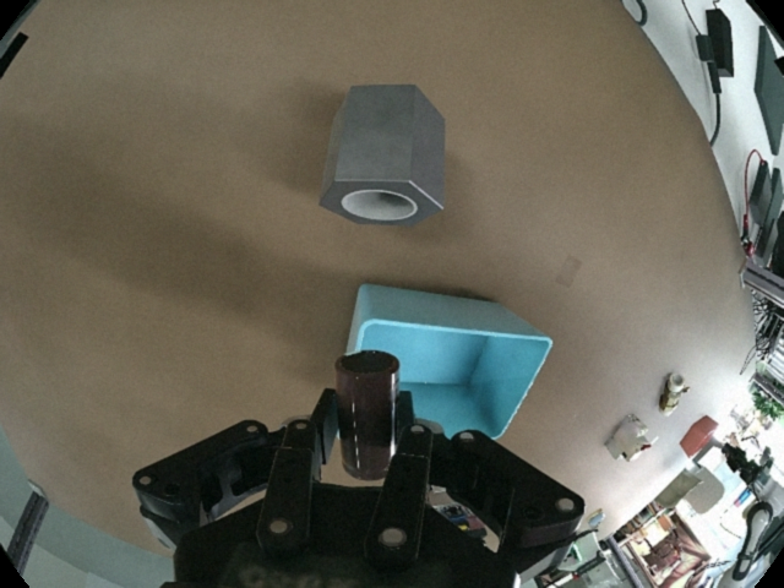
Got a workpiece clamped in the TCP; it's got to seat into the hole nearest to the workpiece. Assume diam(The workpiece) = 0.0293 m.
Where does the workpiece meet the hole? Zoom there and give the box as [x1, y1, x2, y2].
[160, 168, 580, 588]
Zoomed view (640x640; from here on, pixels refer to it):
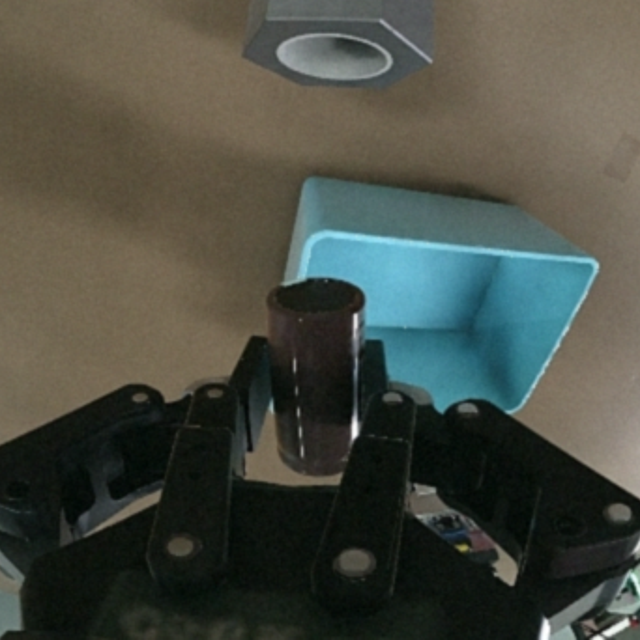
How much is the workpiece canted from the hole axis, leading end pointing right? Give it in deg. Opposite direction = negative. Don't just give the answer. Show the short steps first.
Leading end at (315, 294)
50 mm back along its center line: (319, 427)
If it were straight, that would be at (304, 454)
The difference has a component of 13.6 px right
At about 3.16 px/mm, that's 13.6 / 3.16 = 4.3 mm
Its tail end leans asin(4.3 / 50) = 5° that way, so its leading end points left
Answer: -5
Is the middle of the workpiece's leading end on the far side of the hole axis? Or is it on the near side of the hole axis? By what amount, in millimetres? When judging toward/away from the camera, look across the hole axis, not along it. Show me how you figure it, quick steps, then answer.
Leading end at (315, 294), hole at (334, 58)
Gap along the axis ≈ 70.0 mm
Pushed straight in, it lands at (334, 64)
Its miss has a component of 6.0 px to the far side
Scale that way ≈ 1.24 px/mm
Offset = 6.0 / 1.24 = 4.8 mm
Answer: far side, 4.8 mm
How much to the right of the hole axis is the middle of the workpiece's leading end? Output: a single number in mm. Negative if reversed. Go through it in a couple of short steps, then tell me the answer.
Leading end at (315, 294), hole at (334, 58)
Gap along the axis ≈ 70.0 mm
Pushed straight in, it lands at (334, 64)
Its miss has a component of 1.1 px right
Scale that way ≈ 3.28 px/mm
Offset = 1.1 / 3.28 = 0.3 mm
Answer: 0.3
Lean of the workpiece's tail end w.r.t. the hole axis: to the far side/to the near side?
far side
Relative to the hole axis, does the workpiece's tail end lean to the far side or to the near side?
far side
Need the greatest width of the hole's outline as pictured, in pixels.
106 px
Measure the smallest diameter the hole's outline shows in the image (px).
41 px
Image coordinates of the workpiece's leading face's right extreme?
(366, 294)
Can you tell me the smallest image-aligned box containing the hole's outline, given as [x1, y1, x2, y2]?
[281, 36, 387, 77]
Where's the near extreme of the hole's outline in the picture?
(336, 36)
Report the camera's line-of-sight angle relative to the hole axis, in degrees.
67°
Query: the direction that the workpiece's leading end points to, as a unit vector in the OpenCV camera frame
[0.01, -0.98, -0.22]
